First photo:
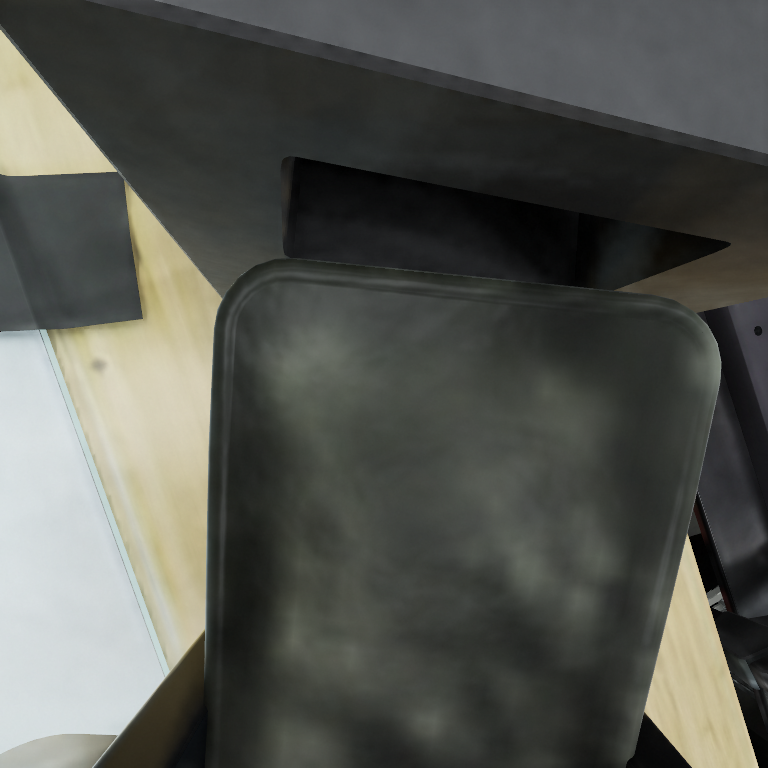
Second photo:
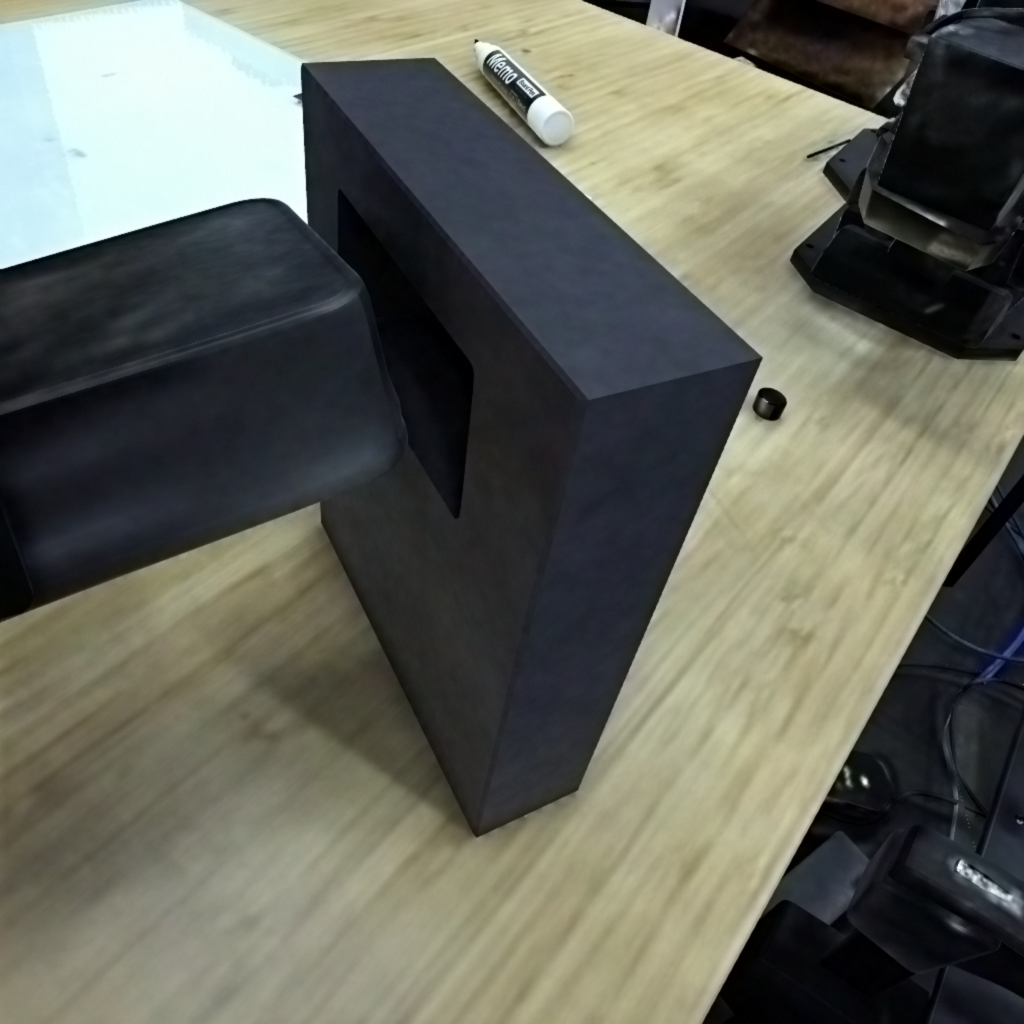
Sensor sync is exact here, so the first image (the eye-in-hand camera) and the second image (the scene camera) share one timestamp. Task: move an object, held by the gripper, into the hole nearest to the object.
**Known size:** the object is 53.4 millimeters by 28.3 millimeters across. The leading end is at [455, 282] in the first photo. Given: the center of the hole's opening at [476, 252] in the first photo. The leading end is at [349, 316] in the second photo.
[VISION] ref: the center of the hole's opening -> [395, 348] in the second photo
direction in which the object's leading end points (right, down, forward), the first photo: [0.10, -0.99, -0.11]
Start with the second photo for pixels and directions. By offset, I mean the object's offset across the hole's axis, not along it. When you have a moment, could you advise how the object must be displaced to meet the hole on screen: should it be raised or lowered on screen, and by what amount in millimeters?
Lowered, 6.4 mm
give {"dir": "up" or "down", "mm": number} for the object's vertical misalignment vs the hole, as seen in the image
{"dir": "up", "mm": 6.4}
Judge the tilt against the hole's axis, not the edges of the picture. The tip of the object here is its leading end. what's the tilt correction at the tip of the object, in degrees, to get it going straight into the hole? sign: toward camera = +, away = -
-5°
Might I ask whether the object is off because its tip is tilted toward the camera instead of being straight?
Yes
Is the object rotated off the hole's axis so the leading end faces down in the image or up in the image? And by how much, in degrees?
up, 8°
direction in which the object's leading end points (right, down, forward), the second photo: [0.88, -0.38, 0.29]
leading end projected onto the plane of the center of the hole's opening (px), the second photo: [385, 309]
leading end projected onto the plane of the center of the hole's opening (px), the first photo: [459, 235]
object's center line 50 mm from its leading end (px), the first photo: [412, 634]
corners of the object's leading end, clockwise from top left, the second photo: [286, 193], [380, 283], [418, 451], [327, 338]
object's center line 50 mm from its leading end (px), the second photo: [28, 422]
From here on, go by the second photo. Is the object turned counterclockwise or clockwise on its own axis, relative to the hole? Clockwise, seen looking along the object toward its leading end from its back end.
counterclockwise
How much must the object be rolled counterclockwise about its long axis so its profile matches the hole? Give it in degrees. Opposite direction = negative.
-12
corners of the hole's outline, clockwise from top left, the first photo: [270, 151], [744, 245], [578, 302], [285, 258]
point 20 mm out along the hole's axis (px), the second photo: [276, 370]
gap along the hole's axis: 6.4 mm
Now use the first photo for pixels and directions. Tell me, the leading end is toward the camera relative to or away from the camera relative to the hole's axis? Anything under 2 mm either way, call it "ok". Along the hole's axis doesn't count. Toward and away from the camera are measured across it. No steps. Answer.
toward
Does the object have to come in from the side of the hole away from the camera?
No
